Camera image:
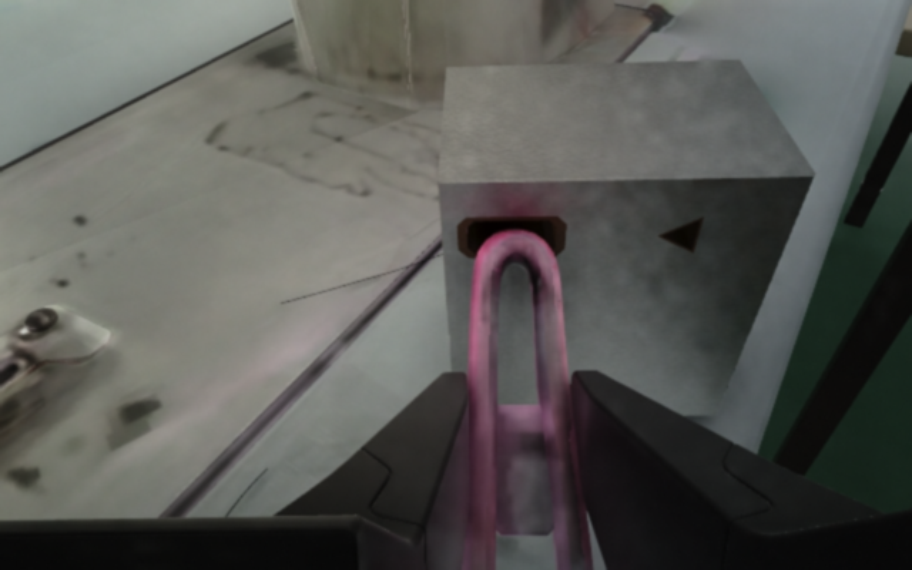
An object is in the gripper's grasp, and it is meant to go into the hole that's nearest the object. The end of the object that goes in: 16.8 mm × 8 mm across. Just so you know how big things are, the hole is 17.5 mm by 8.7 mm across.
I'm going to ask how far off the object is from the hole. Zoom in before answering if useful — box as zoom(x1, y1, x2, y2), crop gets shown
zoom(280, 60, 700, 480)
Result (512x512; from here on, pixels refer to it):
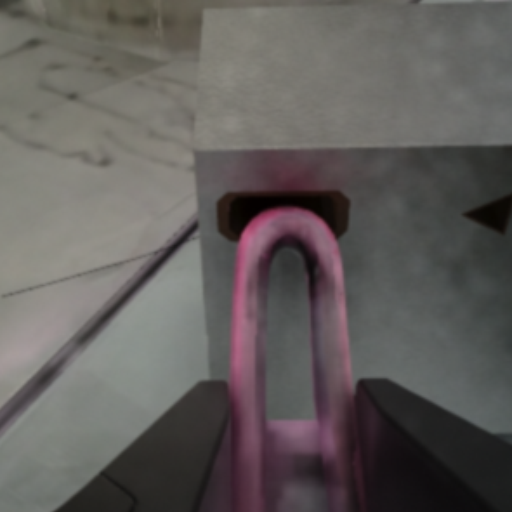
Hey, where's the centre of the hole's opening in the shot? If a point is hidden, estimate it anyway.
[282, 217]
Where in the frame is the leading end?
[285, 213]
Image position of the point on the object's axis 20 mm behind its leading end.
[290, 330]
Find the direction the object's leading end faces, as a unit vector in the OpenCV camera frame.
[0.01, -0.89, 0.45]
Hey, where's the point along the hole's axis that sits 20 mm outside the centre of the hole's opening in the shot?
[288, 306]
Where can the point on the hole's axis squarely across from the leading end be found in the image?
[283, 222]
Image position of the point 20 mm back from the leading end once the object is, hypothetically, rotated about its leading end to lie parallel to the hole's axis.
[291, 304]
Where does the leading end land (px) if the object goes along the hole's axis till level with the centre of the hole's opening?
[285, 208]
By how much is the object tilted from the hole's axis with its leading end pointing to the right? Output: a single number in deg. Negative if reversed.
+1
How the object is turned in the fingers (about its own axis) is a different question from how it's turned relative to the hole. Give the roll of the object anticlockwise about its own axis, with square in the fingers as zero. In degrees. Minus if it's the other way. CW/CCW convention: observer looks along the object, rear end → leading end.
+1
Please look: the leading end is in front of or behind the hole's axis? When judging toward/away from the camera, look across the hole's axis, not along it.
In front
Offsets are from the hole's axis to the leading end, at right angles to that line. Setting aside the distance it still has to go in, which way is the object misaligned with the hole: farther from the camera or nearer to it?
Nearer
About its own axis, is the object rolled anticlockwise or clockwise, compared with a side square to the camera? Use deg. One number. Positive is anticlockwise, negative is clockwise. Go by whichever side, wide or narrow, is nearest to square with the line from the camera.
-4
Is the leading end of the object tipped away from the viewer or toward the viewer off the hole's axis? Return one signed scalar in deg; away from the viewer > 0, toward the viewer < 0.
-19
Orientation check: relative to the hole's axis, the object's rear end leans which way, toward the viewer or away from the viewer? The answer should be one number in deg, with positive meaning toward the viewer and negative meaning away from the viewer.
-19
